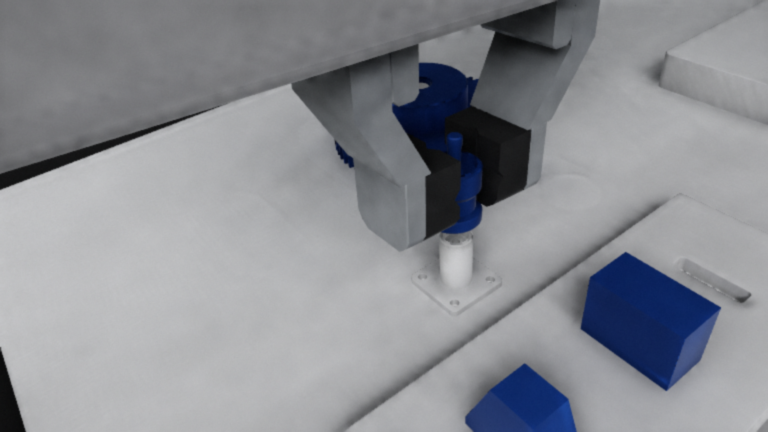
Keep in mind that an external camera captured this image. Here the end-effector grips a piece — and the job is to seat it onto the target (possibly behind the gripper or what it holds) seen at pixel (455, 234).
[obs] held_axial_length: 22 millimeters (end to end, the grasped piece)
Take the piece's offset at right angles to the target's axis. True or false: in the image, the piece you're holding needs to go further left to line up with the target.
False
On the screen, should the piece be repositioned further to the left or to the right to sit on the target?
It should be repositioned further to the right.
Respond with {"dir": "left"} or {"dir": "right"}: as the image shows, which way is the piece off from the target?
{"dir": "left"}
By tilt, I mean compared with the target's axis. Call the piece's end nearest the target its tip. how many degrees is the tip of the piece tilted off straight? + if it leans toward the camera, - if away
+3°
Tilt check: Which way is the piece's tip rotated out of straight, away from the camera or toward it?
The tip is rotated 3° toward the camera.
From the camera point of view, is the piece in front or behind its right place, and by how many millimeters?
In front, 2 mm
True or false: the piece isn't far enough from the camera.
True
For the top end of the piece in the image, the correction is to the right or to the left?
left
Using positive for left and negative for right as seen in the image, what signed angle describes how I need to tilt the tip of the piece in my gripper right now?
-2°
